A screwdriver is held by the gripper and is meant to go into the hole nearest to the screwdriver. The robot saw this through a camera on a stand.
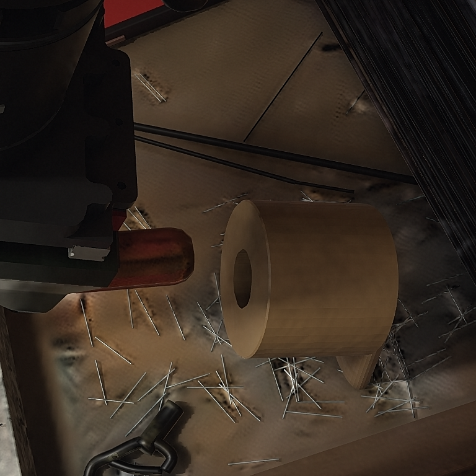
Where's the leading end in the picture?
(194, 254)
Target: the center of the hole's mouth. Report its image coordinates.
(242, 278)
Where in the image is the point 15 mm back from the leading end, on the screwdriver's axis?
(152, 257)
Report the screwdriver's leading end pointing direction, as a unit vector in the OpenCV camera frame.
[0.98, -0.08, 0.16]
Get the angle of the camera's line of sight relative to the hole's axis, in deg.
72
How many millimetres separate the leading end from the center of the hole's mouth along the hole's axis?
18 mm
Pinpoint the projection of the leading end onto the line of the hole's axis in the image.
(195, 278)
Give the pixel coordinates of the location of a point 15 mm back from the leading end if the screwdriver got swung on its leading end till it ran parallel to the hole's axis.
(153, 253)
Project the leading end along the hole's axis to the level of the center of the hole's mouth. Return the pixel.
(241, 254)
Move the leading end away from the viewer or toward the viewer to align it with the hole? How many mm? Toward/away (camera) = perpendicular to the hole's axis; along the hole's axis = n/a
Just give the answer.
2 mm toward
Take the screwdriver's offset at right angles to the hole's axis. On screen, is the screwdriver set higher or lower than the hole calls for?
higher
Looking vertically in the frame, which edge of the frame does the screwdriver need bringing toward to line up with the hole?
The bottom edge
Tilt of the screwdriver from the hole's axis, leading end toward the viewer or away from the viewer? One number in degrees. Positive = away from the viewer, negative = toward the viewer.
-9
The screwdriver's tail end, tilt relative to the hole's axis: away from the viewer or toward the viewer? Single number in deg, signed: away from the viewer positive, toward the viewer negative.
+9
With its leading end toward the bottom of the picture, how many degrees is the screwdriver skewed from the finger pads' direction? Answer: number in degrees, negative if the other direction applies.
-2
